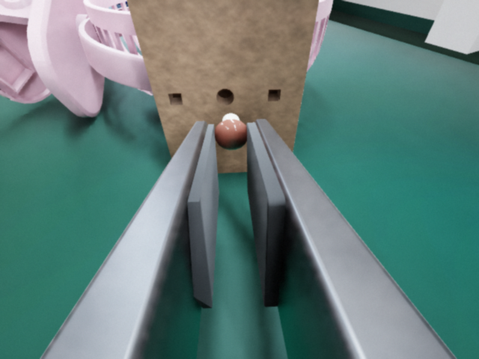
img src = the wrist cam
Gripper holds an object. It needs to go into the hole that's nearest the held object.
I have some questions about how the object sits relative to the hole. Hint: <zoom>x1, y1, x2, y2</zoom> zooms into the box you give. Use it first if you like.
<zoom>180, 60, 280, 160</zoom>
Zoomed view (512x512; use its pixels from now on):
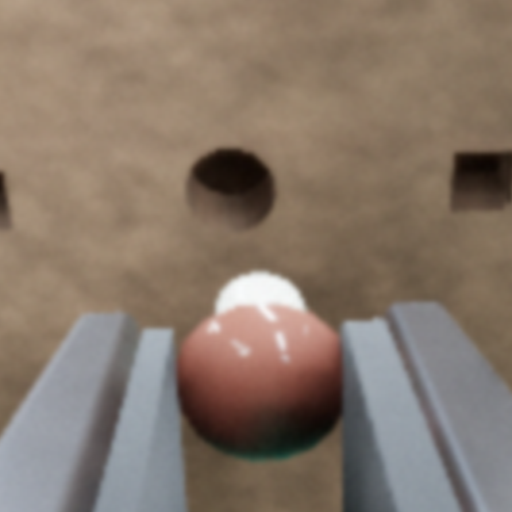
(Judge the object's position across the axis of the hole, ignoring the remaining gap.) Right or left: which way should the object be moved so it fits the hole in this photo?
left
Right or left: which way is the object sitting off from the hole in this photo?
right
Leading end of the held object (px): (260, 313)
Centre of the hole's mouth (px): (230, 192)
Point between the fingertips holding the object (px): (269, 509)
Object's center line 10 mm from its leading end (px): (263, 389)
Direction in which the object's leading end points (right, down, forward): [-0.05, -0.70, 0.71]
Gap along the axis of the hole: 20 mm
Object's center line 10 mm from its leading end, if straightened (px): (263, 390)
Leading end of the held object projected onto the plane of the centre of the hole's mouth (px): (254, 192)
